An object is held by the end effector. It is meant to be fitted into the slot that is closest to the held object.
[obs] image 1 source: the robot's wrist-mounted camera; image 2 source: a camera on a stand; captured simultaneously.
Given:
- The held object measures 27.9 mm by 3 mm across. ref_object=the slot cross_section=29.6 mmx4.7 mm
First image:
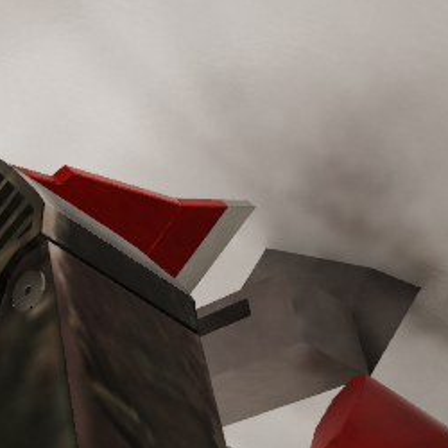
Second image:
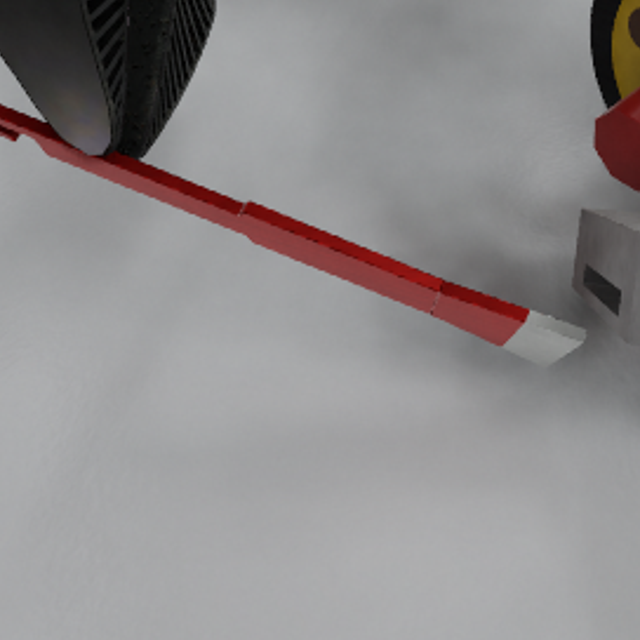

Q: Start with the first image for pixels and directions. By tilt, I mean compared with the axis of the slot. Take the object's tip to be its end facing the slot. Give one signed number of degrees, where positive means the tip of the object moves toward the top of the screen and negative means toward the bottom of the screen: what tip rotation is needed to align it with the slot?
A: -8
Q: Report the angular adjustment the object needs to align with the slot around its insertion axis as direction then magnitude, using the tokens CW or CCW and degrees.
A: CW 29
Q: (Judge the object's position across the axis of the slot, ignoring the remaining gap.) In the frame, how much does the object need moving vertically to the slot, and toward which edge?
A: 20 mm, toward the bottom edge
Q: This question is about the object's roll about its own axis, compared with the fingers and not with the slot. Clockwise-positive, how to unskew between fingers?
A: +23°
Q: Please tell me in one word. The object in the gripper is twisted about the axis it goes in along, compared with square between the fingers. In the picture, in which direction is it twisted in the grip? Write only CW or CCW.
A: CCW
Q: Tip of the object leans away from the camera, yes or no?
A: Yes
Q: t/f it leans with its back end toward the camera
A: true
